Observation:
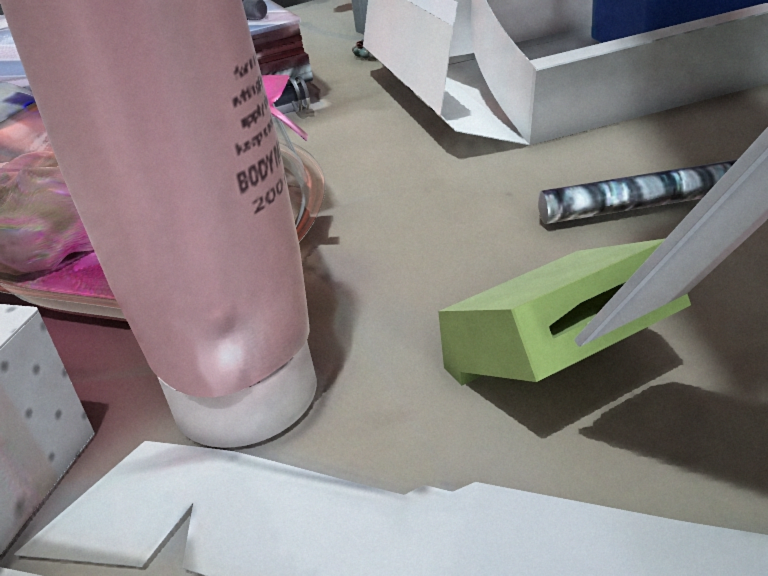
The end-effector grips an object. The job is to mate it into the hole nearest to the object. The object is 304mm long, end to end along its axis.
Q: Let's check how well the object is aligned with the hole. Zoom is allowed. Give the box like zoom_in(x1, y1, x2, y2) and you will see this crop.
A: zoom_in(308, 80, 768, 540)
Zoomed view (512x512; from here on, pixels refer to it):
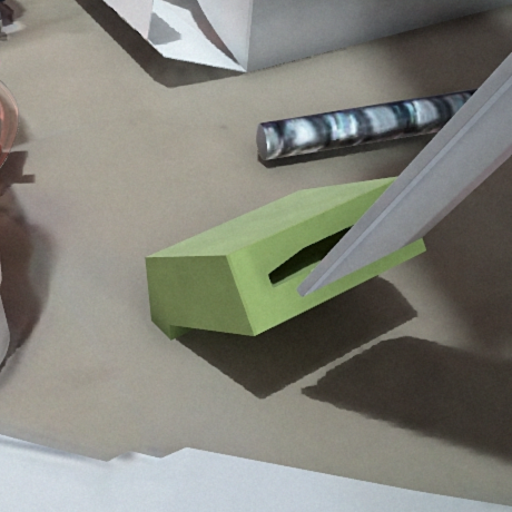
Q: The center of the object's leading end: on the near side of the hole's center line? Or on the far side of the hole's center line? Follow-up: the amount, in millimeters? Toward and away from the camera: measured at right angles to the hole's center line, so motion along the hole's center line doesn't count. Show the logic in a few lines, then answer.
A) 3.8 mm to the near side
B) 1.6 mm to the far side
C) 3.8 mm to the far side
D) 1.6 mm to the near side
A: Leading end at (358, 260), hole at (331, 247)
Gap along the axis ≈ 10.5 mm
Pushed straight in, it lands at (325, 260)
Its miss has a component of 6.4 px to the near side
Scale that way ≈ 4.03 px/mm
Offset = 6.4 / 4.03 = 1.6 mm
So: D
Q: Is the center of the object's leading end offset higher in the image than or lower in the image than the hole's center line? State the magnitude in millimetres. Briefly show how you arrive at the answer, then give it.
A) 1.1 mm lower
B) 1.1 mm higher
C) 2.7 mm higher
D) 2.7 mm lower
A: Leading end at (358, 260), hole at (331, 247)
Gap along the axis ≈ 10.5 mm
Pushed straight in, it lands at (325, 260)
Its miss has a component of 13.1 px toward the bottom of the picture
Scale that way ≈ 4.84 px/mm
Offset = 13.1 / 4.84 = 2.7 mm
So: D
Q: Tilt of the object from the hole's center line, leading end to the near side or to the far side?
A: far side
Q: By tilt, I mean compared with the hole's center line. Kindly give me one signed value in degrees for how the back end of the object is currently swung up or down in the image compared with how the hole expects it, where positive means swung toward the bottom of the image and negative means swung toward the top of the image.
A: -26°
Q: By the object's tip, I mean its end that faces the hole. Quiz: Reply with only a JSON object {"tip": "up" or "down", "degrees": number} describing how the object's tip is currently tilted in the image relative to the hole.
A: {"tip": "down", "degrees": 26}
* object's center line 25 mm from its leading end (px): (422, 196)
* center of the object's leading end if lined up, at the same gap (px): (364, 246)
